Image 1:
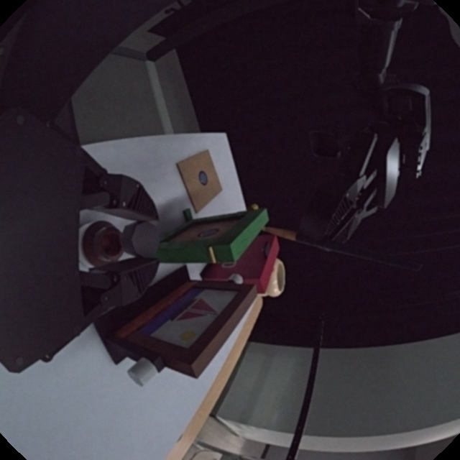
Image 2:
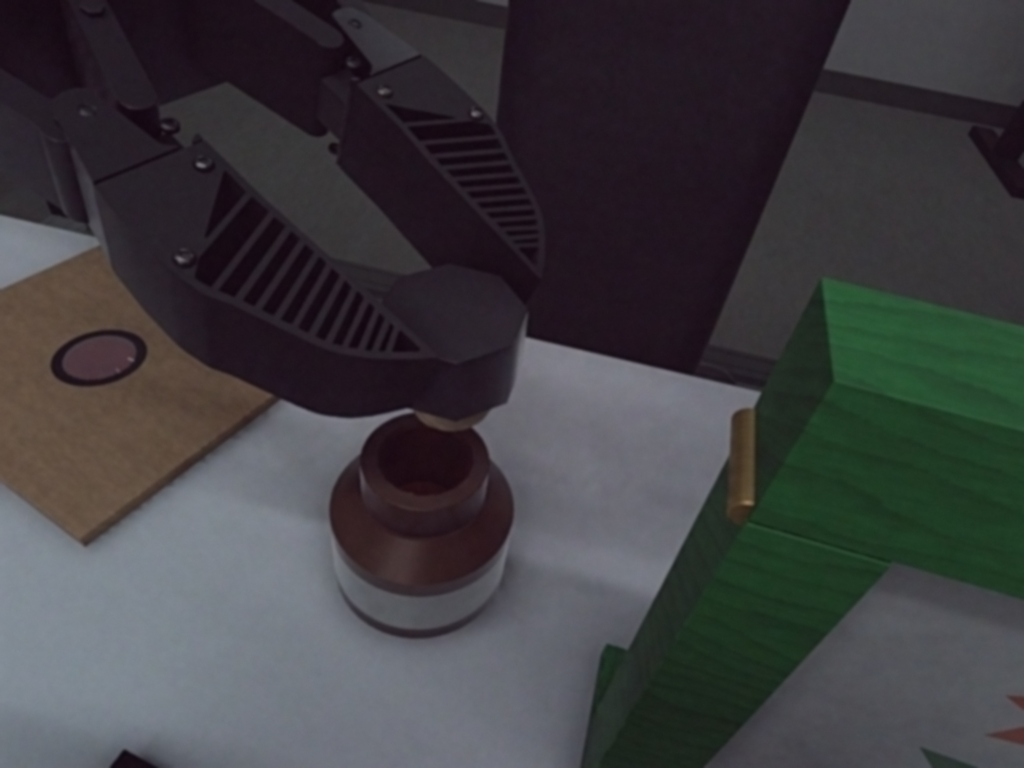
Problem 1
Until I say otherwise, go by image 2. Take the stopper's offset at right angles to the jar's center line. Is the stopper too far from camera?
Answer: No
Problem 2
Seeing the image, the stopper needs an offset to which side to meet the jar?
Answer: The left
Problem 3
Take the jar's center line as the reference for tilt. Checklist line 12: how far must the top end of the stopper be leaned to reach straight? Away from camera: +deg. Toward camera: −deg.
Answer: 3°
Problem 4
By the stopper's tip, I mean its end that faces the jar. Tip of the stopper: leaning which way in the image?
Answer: Right
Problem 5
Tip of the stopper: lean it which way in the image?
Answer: Left
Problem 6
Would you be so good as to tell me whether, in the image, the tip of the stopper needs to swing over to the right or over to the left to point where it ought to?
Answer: It needs to swing 3° over to the left.
